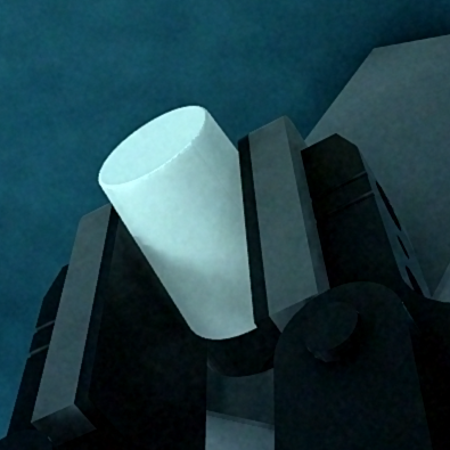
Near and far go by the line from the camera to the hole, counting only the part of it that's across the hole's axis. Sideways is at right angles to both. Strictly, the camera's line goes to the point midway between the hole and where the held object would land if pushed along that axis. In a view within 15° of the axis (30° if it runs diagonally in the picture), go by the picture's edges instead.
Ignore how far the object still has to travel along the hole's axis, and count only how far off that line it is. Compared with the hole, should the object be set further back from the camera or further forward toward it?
Further back

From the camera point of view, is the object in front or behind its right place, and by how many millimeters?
In front, 6 mm

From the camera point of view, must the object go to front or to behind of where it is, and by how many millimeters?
To behind, 6 mm
